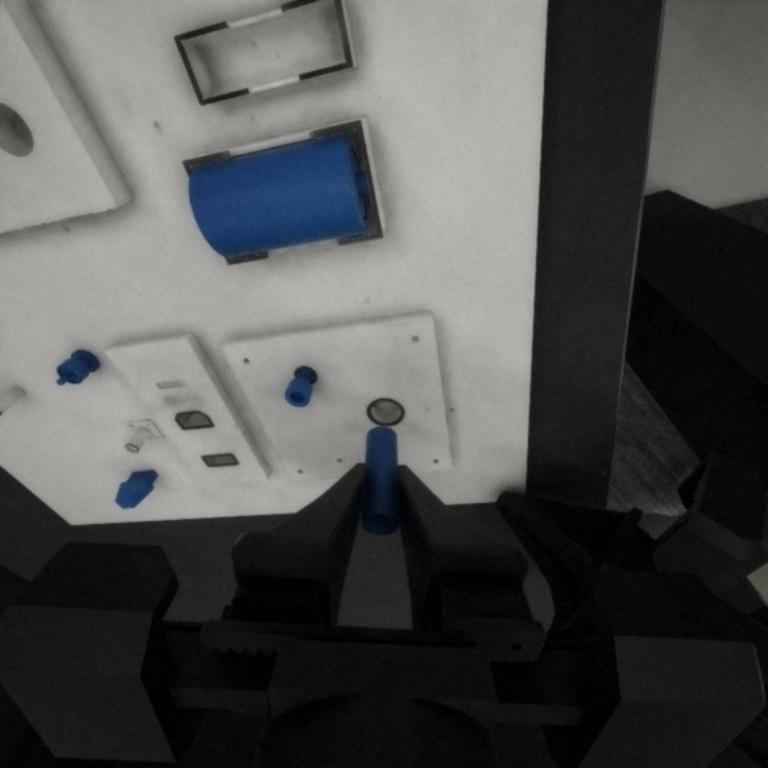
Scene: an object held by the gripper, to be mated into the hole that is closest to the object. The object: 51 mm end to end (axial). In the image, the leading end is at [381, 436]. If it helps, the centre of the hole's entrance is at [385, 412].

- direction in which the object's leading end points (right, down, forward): [0.02, -0.63, 0.78]
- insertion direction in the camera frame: [0.07, -0.62, 0.79]
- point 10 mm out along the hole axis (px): [384, 424]
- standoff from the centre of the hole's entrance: 22.1 mm
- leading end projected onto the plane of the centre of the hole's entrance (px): [384, 408]
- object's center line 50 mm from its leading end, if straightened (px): [373, 522]

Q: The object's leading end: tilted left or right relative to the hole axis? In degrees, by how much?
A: left, 3 degrees

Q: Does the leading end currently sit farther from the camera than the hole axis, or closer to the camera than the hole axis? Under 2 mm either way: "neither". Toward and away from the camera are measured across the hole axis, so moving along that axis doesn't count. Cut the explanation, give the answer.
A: closer

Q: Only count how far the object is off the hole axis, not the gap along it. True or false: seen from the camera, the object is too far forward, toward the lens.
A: True

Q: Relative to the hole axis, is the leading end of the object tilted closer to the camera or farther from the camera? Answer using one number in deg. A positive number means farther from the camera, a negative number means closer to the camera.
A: -1
